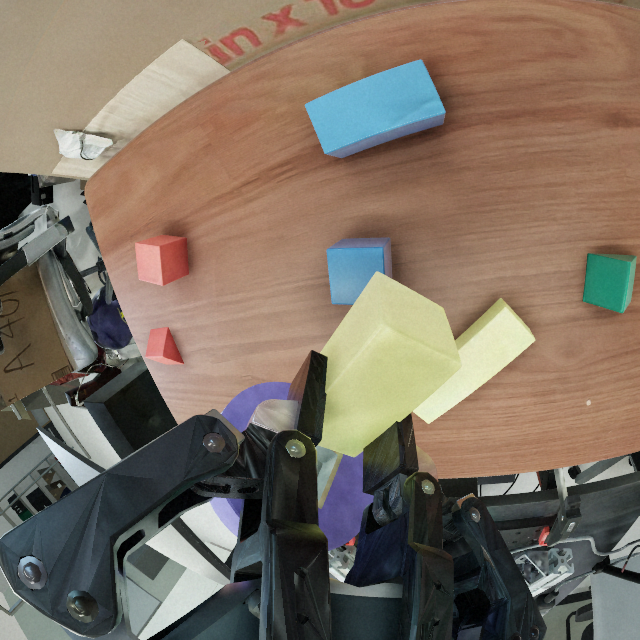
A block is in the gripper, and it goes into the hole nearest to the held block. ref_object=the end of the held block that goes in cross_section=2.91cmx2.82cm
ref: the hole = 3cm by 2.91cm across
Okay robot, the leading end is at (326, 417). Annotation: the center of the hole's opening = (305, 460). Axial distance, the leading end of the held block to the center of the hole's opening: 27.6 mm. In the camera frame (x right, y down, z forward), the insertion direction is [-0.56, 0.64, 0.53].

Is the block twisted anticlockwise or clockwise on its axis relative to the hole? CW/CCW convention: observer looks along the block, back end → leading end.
Anticlockwise

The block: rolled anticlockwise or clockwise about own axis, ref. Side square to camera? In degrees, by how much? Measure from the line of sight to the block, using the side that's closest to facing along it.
Anticlockwise, 29°

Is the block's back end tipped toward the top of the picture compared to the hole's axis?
Yes

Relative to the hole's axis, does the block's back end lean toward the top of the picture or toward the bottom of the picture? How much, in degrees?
Up, 5°

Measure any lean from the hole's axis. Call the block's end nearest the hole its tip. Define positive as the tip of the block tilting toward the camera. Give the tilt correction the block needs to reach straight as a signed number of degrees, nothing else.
6

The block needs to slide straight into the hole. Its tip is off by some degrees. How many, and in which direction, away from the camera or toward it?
6 degrees, away from the camera.

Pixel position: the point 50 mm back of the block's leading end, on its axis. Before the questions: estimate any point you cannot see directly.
(399, 337)

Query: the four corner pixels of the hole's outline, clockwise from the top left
(293, 420), (338, 454), (318, 501), (266, 465)

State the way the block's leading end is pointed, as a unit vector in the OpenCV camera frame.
[-0.44, 0.69, 0.58]

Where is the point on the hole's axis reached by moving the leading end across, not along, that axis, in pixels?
(341, 436)

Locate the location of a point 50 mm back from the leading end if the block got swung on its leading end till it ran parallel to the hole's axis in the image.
(415, 344)

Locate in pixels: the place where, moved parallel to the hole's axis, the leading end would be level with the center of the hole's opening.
(292, 443)
